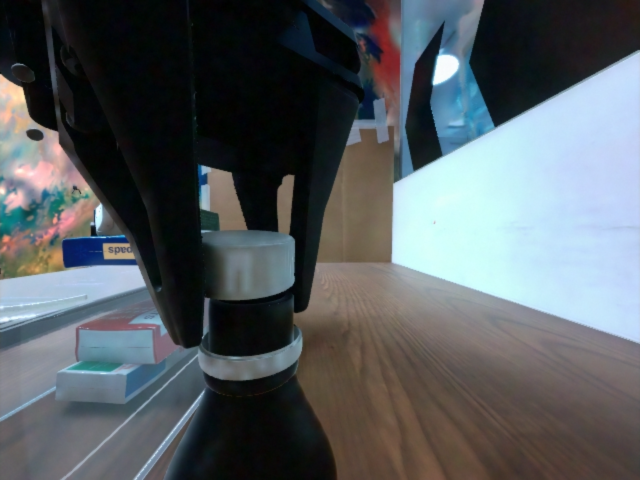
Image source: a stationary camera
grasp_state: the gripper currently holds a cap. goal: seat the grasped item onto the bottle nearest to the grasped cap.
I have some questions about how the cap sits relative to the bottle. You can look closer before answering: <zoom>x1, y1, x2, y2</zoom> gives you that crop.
<zoom>140, 150, 320, 330</zoom>
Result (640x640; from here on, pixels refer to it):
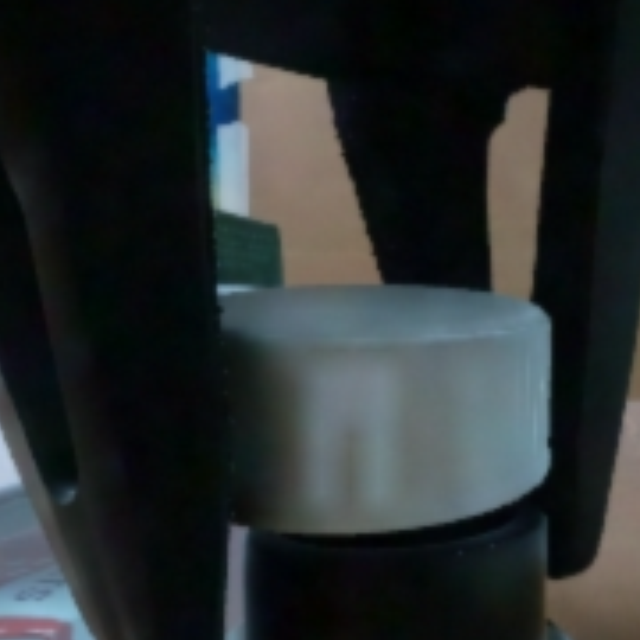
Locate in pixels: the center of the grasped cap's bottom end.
(370, 463)
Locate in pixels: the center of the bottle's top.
(401, 515)
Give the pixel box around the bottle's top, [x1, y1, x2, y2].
[242, 484, 547, 559]
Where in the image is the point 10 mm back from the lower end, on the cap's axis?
(370, 349)
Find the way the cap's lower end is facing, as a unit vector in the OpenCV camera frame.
[-0.05, 0.99, 0.16]
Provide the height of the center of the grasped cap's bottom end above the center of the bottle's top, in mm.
4.4 mm
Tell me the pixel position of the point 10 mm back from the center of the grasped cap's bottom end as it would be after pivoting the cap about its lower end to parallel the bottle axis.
(370, 347)
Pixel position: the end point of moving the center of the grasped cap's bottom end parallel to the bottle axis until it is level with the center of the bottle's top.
(370, 514)
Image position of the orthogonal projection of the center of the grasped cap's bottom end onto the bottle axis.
(400, 464)
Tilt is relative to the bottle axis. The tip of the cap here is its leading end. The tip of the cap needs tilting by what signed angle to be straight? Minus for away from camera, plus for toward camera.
+8°
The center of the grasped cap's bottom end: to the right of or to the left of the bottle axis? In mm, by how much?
left, 2.5 mm
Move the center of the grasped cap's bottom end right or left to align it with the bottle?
right
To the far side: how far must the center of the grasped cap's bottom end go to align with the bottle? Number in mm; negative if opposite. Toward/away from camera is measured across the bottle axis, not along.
-1.1
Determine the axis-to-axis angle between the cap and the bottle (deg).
8°
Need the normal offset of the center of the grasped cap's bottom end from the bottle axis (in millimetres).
2.7 mm
